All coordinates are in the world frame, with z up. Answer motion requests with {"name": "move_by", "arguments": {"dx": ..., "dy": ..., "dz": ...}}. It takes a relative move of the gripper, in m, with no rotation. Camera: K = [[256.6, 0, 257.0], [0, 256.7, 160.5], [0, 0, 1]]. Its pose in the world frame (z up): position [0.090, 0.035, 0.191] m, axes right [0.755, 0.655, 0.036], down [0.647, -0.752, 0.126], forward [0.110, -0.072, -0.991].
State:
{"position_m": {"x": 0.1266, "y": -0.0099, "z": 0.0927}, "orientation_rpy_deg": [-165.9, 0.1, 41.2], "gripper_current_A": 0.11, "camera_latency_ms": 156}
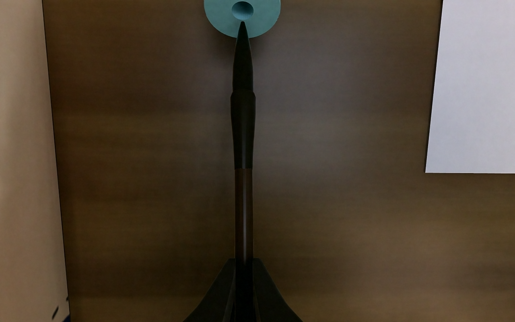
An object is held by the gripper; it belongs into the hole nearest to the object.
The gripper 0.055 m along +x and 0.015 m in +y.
{"name": "move_by", "arguments": {"dx": 0.0550, "dy": 0.0150, "dz": 0.0000}}
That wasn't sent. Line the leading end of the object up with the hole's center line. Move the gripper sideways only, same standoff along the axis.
{"name": "move_by", "arguments": {"dx": -0.0011, "dy": 0.0014, "dz": 0.0041}}
